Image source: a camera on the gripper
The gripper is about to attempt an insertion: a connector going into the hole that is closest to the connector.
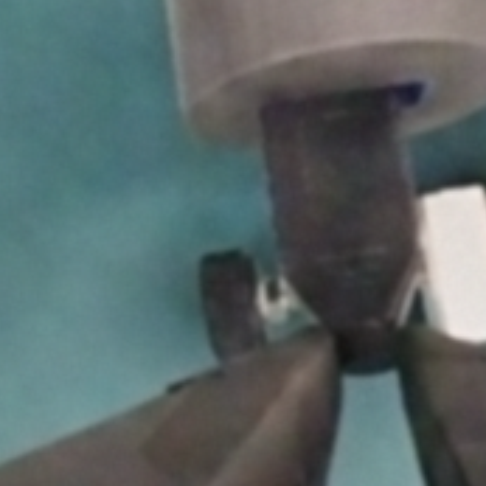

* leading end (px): [326, 108]
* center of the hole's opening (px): [352, 103]
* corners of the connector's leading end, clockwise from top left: [255, 101], [393, 81], [392, 116], [262, 135]
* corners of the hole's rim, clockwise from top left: [280, 100], [427, 80], [420, 105], [281, 124]
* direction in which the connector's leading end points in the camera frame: [-0.16, -0.90, 0.41]
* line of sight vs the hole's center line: 73°
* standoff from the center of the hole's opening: 1 mm
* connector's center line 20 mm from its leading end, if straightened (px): [350, 260]
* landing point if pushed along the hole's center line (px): [324, 98]
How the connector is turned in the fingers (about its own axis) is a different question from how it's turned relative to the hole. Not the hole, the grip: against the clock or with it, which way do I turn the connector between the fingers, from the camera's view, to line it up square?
against
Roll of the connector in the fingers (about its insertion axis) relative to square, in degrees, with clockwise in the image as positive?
4°
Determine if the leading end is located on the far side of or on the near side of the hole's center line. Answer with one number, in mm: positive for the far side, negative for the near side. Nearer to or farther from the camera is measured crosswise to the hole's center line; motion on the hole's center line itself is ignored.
-4
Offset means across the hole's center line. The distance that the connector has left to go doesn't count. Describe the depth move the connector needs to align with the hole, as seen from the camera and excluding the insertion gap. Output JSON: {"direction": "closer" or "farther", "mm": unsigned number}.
{"direction": "farther", "mm": 4}
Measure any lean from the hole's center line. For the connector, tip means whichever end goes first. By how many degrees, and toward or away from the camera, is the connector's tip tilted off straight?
11 degrees, away from the camera.
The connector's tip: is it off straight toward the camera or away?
Away, by 11°.
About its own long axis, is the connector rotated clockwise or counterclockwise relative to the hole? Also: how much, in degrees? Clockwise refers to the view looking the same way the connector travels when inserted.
counterclockwise, 2°
